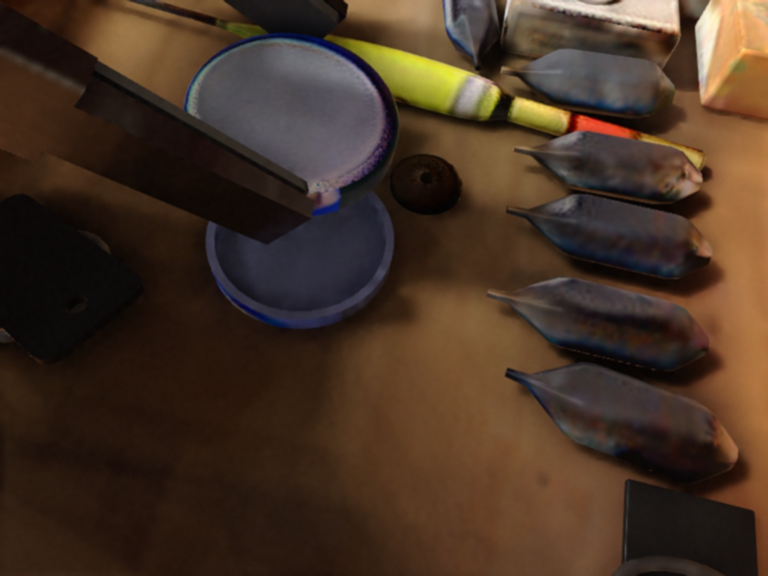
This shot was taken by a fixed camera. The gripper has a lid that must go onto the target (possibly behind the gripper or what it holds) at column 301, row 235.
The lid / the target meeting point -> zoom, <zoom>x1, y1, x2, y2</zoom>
<zoom>100, 0, 550, 450</zoom>
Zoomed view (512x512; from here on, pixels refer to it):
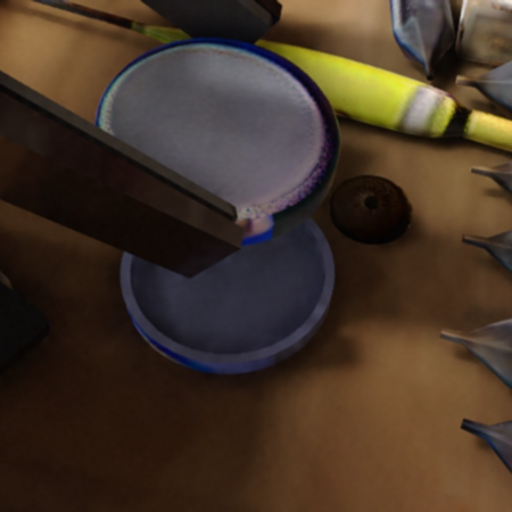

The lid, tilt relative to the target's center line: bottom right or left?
Left

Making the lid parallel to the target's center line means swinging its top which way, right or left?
Left

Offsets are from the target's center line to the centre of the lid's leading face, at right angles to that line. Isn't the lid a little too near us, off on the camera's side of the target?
No

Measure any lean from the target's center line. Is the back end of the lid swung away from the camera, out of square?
No
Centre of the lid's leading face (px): (220, 146)
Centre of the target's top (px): (229, 267)
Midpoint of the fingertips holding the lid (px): (234, 130)
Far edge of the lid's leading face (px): (215, 59)
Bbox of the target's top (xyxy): [119, 184, 335, 364]
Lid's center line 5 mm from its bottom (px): (221, 129)
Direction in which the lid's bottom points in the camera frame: [-0.16, 0.44, 0.88]
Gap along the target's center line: 19.6 mm
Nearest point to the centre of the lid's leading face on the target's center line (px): (225, 209)
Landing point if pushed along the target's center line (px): (224, 209)
